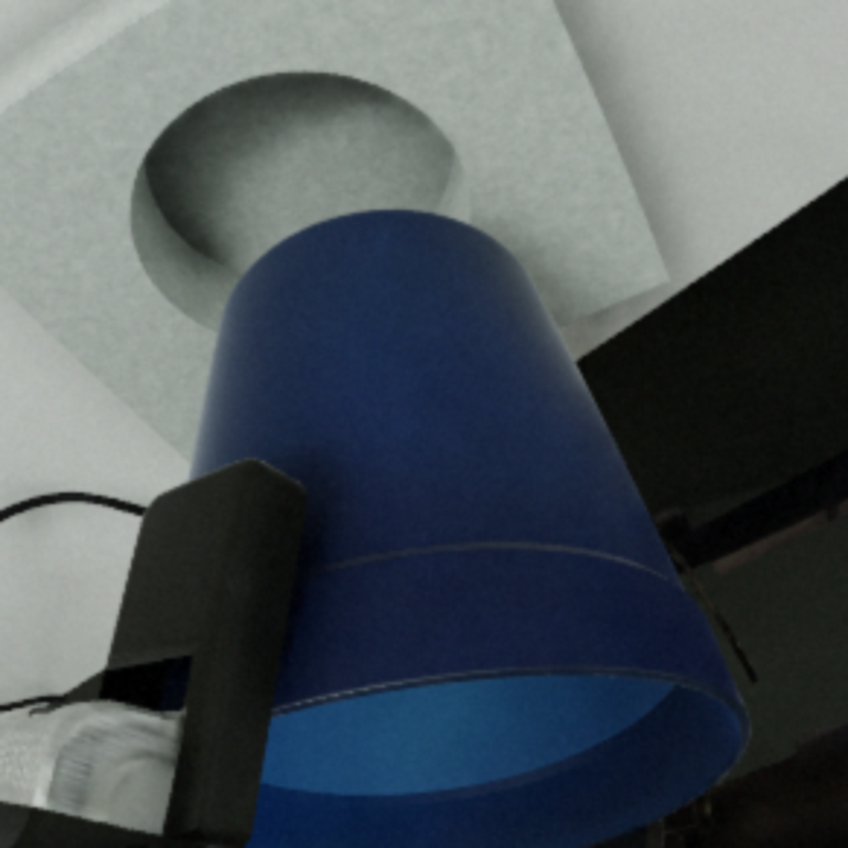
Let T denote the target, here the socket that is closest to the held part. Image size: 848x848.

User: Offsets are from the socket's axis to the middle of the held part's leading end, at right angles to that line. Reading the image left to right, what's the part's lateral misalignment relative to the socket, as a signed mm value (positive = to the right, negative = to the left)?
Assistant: +12.7 mm

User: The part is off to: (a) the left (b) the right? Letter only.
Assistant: b

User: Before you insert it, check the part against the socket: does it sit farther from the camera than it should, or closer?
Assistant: Farther

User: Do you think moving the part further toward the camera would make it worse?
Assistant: No

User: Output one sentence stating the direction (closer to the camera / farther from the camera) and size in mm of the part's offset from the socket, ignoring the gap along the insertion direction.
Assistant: The part is 12.7 mm farther from the camera.
